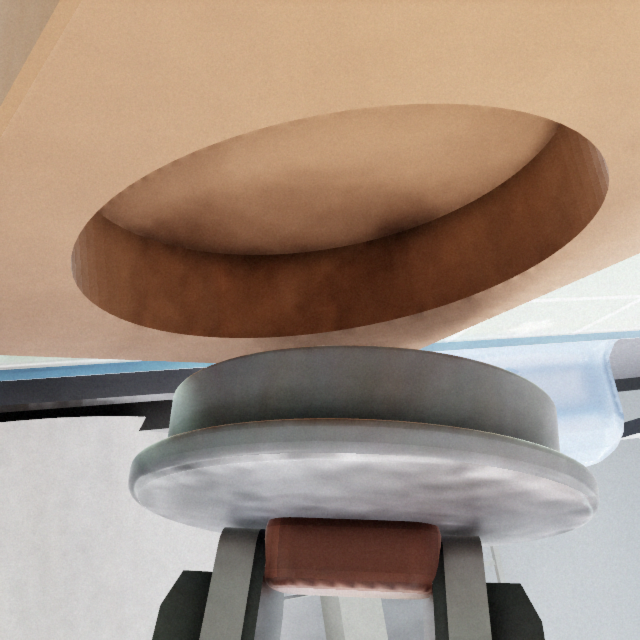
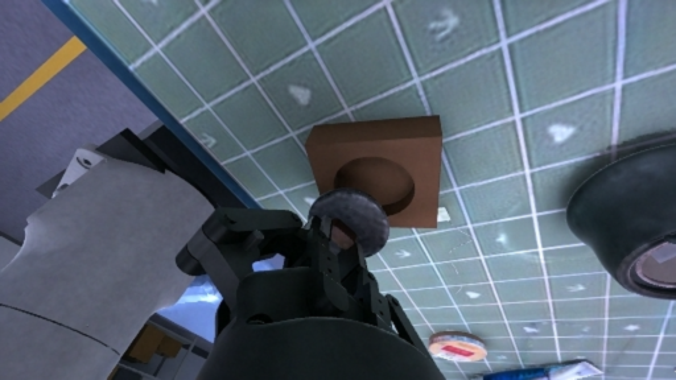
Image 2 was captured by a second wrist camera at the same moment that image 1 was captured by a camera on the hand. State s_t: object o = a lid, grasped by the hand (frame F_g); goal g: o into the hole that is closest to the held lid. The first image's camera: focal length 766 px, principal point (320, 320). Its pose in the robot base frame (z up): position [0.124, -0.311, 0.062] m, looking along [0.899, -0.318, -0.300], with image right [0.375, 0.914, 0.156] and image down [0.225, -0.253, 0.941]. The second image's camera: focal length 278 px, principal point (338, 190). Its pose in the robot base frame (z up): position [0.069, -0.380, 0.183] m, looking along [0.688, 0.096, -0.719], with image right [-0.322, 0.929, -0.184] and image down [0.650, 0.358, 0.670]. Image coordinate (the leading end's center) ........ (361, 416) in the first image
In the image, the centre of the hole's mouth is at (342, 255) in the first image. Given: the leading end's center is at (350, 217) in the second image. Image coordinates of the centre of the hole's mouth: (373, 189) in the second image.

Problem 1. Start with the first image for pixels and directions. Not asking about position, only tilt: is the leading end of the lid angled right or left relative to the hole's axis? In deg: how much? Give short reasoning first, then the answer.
Leading end at (361, 416)
20 mm back along its center line: (357, 566)
If it were straight, that would be at (388, 566)
The difference has a component of 29.7 px left
At about 7.72 px/mm, that's 29.7 / 7.72 = 3.8 mm
Its tail end leans asin(3.8 / 20) = 11° that way, so its leading end points right
=> Right, 11°

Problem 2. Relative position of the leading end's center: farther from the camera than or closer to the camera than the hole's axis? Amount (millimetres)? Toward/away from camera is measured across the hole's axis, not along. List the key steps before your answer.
The first image: leading end at (361, 416), hole at (342, 255)
The second image: leading end at (350, 217), hole at (373, 189)
Let g be the gap along the axis, d the offset away from the first image's camera, and s the offset to the right in the first image
s ≈ -1.1 mm
In the first image it looks 22.4 mm out along the axis: 0.93 g + 0.37 d = 22.4
In the second image it looks -13.6 mm across the axis (right is positive): -0.58 d + 0.81 s = -13.6
Solving: g = 15.4 mm, d = 21.9 mm
=> Farther, 21.9 mm

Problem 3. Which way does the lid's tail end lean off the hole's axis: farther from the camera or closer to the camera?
Closer
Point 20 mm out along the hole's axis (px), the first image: (372, 422)
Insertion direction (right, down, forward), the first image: [-0.16, -0.94, 0.30]
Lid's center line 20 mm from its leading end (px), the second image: (344, 233)
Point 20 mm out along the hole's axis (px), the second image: (370, 208)
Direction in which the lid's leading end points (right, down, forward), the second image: [0.25, -0.48, 0.84]
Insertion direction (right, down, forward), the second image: [0.18, -0.67, 0.72]
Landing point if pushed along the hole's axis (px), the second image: (353, 203)
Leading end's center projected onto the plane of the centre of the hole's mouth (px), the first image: (343, 312)
